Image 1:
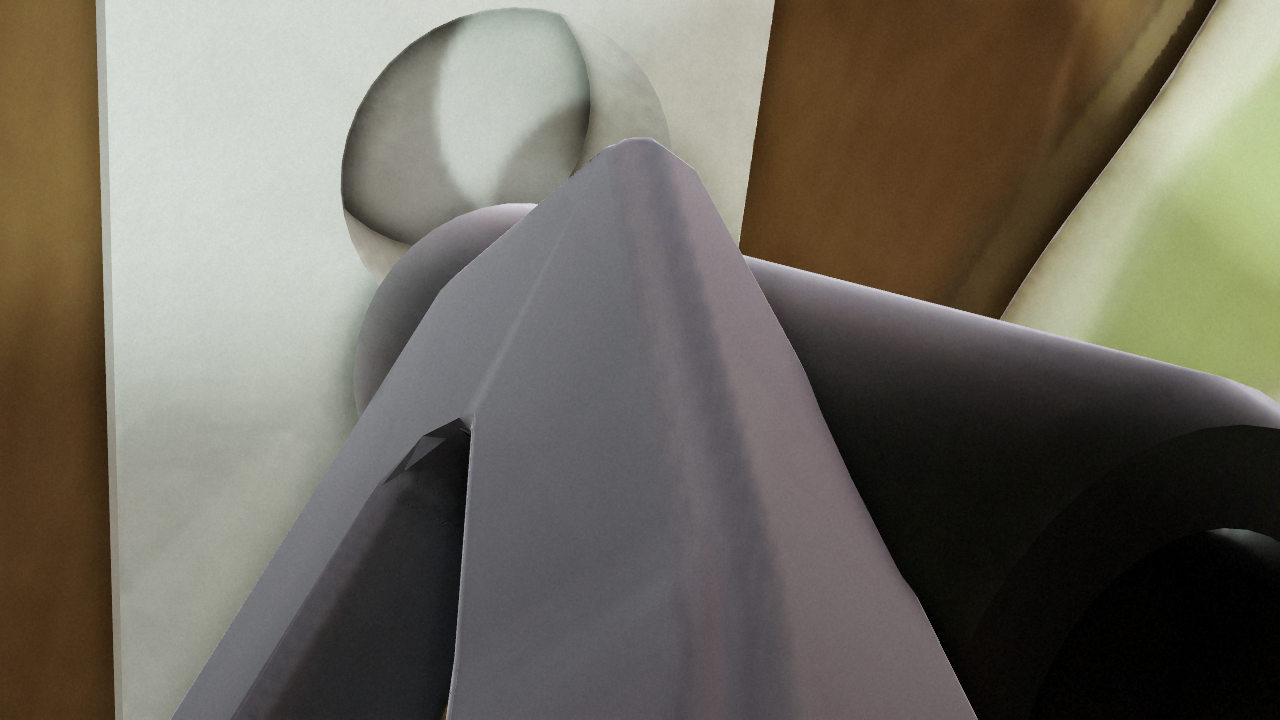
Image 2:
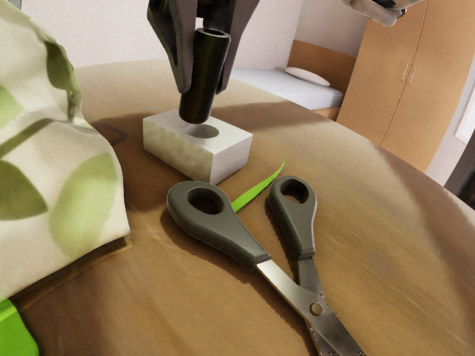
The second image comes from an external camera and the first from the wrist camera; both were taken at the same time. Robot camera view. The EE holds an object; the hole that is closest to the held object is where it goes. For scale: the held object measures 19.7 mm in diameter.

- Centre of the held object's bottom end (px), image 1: (503, 361)
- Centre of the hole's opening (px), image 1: (512, 179)
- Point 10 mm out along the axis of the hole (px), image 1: (556, 229)
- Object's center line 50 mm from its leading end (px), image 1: (1078, 675)
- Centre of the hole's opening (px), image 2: (202, 130)
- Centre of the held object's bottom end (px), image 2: (193, 115)
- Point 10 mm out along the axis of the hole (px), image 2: (203, 115)
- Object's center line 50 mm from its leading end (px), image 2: (211, 39)
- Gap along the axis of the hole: 6.6 mm
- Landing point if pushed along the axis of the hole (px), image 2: (192, 125)
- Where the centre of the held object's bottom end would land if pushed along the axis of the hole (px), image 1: (478, 322)
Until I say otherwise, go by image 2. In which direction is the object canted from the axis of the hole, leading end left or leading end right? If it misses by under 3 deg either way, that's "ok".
Left
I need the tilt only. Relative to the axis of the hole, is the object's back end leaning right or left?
Right
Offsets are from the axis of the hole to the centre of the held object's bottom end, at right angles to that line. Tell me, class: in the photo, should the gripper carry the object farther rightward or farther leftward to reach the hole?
It should carry it farther rightward.
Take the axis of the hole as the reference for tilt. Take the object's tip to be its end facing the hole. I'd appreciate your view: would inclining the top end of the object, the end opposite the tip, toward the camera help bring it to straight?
No
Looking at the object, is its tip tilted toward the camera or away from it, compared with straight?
away
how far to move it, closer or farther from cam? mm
closer, 7.4 mm
